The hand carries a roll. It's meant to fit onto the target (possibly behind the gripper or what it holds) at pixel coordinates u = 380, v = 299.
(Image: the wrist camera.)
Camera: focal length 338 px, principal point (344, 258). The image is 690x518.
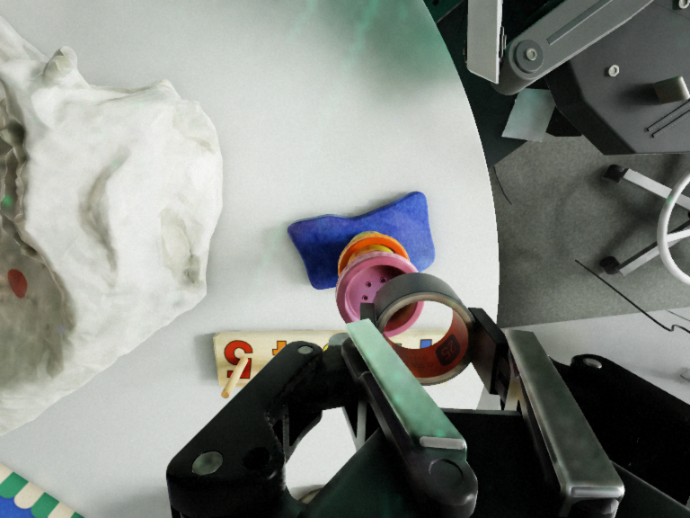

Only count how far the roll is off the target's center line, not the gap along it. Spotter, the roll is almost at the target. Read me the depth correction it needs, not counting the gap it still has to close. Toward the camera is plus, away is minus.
+7 mm
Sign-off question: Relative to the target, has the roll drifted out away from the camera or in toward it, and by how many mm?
Out away from the camera, 7 mm
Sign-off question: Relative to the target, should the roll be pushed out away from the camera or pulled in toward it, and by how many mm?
In toward the camera, 7 mm
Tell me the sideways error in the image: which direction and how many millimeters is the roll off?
Right, 15 mm
